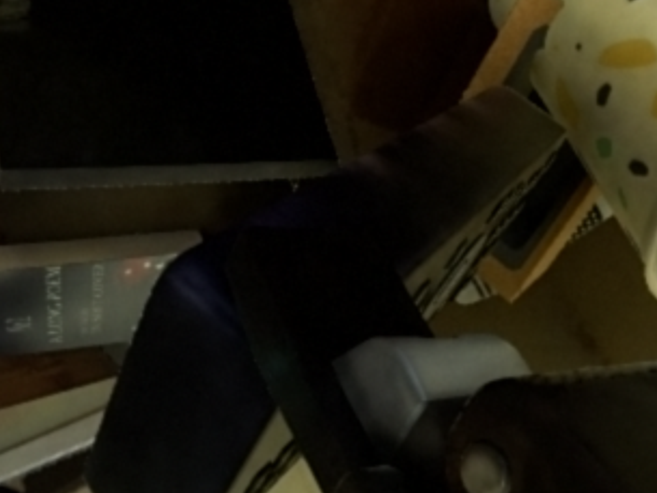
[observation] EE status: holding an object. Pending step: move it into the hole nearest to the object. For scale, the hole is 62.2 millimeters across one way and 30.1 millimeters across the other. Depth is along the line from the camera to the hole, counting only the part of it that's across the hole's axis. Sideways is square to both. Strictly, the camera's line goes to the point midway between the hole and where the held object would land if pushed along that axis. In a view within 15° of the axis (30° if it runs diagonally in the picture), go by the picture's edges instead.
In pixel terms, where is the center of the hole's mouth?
x=528, y=152
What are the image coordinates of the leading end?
x=486, y=182
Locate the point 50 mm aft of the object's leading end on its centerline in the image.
x=415, y=242
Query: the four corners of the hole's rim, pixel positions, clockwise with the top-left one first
x=539, y=41, x=622, y=102, x=518, y=254, x=446, y=196
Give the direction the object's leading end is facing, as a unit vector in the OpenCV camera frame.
[0.33, -0.19, 0.92]
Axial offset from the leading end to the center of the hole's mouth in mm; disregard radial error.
20.8 mm
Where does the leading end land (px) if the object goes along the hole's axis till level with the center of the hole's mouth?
x=518, y=162
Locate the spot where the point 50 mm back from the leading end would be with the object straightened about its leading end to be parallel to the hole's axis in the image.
x=387, y=245
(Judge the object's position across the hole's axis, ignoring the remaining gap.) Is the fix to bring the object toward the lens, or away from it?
Toward the lens, 4.8 mm.
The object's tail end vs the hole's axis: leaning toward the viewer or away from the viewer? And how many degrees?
Toward, 8°
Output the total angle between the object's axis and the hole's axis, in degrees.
9°
